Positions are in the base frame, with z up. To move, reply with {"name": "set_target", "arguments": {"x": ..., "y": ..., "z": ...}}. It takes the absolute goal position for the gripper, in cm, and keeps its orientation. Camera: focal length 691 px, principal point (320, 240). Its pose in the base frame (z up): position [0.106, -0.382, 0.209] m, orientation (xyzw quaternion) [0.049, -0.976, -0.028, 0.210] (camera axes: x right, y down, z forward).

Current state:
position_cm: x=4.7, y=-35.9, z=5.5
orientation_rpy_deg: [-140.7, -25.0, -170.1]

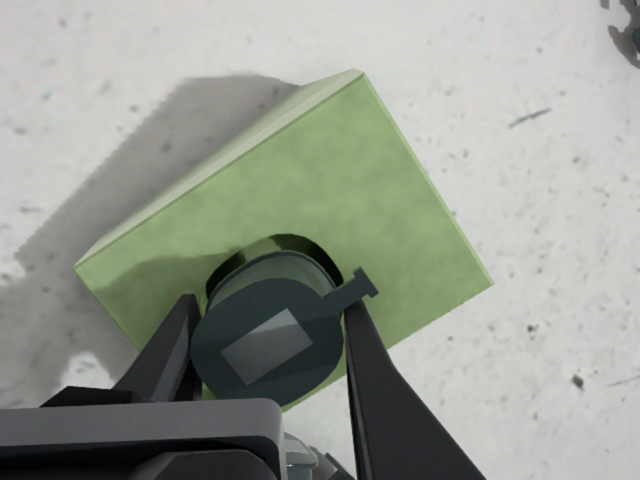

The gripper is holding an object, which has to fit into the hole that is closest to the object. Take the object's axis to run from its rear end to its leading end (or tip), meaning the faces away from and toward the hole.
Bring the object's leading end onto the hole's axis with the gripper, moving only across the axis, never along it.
{"name": "set_target", "arguments": {"x": 4.7, "y": -35.9, "z": 5.5}}

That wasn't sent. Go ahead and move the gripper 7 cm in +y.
{"name": "set_target", "arguments": {"x": 4.7, "y": -28.9, "z": 5.5}}
